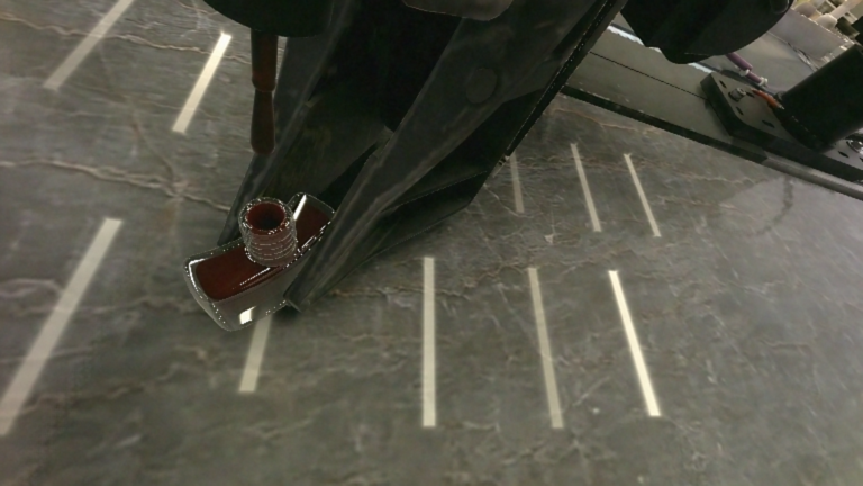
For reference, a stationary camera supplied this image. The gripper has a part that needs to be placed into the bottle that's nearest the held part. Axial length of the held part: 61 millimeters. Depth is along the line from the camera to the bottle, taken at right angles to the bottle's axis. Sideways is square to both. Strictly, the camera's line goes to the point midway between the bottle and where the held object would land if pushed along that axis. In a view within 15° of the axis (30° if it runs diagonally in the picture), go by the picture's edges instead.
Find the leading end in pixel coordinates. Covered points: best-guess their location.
[262, 149]

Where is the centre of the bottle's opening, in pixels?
[266, 216]

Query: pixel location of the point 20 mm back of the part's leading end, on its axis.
[263, 38]

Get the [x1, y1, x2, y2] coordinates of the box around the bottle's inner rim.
[248, 202, 283, 230]

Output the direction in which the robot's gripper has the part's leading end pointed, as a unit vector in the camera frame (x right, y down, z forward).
[-0.41, 0.50, 0.76]

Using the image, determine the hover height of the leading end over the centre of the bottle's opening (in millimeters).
21.0 mm

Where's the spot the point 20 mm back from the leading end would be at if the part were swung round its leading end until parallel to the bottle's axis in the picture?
[243, 38]

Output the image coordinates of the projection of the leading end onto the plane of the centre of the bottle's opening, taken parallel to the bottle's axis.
[273, 213]

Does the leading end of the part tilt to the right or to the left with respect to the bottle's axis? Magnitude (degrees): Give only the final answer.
left, 7°

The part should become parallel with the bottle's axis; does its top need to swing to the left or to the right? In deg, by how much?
left, 7°

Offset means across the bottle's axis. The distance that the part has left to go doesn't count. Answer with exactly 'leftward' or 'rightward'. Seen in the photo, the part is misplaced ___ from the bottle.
rightward

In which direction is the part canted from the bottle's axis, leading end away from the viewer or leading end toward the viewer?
toward

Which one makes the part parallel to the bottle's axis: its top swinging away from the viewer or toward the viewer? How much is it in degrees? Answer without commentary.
toward, 2°

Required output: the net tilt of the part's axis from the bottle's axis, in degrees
7°
